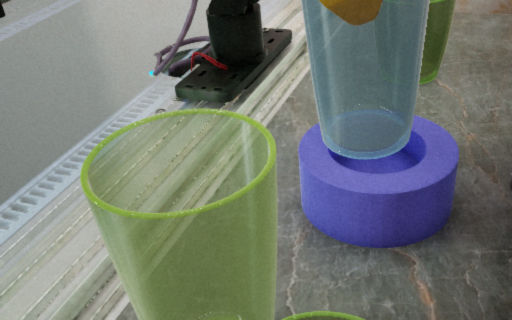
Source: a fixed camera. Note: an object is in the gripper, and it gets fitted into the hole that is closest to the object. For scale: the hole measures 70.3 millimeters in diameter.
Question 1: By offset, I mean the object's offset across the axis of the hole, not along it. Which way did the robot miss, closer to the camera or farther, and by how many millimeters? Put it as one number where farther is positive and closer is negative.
+9.8 mm
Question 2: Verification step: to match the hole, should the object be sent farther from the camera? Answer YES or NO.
NO
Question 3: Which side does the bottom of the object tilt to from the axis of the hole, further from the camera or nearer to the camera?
further
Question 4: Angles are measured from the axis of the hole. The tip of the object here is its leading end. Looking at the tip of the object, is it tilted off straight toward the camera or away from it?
Away
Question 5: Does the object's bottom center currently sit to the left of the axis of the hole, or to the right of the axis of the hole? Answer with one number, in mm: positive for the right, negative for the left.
-8.2
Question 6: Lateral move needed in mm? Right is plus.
8.2 mm
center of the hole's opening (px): (376, 146)
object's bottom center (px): (365, 134)
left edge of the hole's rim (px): (327, 145)
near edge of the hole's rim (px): (376, 173)
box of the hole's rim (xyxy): [327, 122, 426, 173]
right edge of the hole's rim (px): (426, 147)
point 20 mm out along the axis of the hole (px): (377, 122)
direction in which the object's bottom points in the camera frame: [0.12, 0.80, 0.58]
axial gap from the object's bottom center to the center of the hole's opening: 3.7 mm
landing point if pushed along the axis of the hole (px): (365, 138)
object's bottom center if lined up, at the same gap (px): (376, 141)
